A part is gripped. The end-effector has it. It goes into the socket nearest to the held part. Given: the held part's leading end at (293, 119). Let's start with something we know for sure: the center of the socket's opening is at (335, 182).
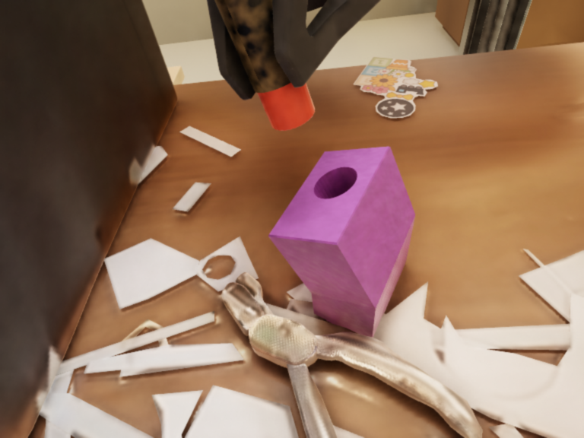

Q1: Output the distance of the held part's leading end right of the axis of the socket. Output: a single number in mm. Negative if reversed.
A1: -2.6

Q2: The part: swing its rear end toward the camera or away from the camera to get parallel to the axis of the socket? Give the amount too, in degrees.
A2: 0 degrees

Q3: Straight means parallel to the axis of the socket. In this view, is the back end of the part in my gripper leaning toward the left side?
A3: No

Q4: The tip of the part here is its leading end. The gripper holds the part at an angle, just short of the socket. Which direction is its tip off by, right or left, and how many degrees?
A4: Left, 7 degrees

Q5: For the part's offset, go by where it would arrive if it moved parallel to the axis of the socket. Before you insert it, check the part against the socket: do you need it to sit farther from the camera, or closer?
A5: Closer

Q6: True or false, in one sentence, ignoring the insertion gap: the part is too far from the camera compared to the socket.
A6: True, it is too far from the camera.
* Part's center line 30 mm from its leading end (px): (260, 35)
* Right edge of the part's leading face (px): (315, 110)
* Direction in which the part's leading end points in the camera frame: [0.35, 0.73, 0.59]
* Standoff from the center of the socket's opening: 30.1 mm
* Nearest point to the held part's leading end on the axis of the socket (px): (302, 120)
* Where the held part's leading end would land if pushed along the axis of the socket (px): (326, 180)
